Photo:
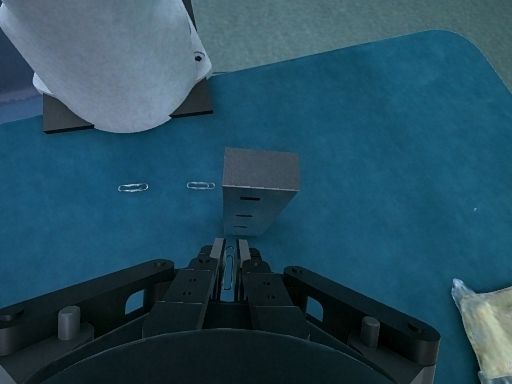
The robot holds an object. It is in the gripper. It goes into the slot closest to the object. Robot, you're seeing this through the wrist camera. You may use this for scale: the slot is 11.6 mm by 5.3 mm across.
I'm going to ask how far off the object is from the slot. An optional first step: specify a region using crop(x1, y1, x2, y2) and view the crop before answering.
crop(170, 190, 270, 290)
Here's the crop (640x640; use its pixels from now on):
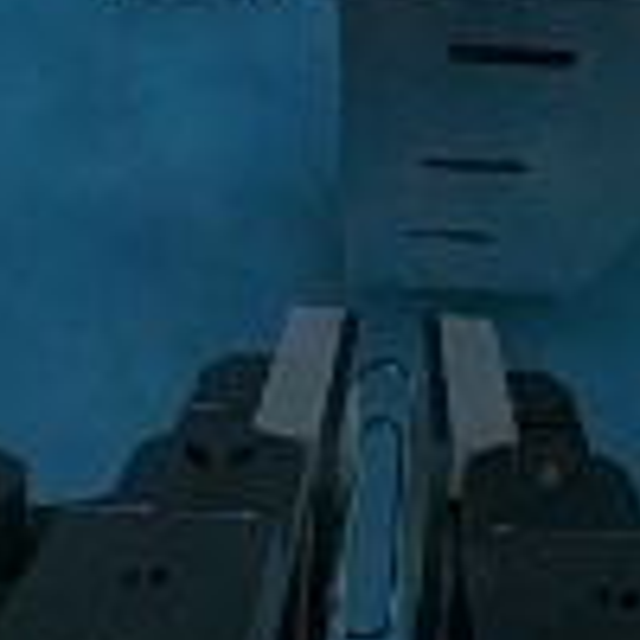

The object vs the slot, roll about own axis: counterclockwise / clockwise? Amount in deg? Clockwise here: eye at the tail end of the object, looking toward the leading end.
Hard to tell from this view: probably between 43° clockwise and 1° clockwise. A closer look or another angle would help.

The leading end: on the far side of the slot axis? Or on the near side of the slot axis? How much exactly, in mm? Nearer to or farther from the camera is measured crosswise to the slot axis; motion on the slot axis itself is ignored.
Can't tell exactly from this view: probably between 6.0 mm to the near side and 8.0 mm to the far side. I'd look again from closer, or from another side.

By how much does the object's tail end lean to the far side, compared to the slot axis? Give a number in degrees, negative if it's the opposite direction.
-15

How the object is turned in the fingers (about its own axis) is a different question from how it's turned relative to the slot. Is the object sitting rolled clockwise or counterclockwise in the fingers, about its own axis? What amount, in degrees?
Unclear from this view: somewhere between 19° clockwise and 22° counterclockwise. A closer look or another angle would help.
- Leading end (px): (387, 359)
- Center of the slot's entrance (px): (475, 165)
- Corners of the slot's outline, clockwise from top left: (421, 157), (532, 163), (527, 174), (419, 168)
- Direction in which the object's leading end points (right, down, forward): [0.01, -0.84, 0.54]
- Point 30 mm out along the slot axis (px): (460, 457)
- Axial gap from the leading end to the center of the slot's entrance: 20.7 mm
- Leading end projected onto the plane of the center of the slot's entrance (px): (399, 161)
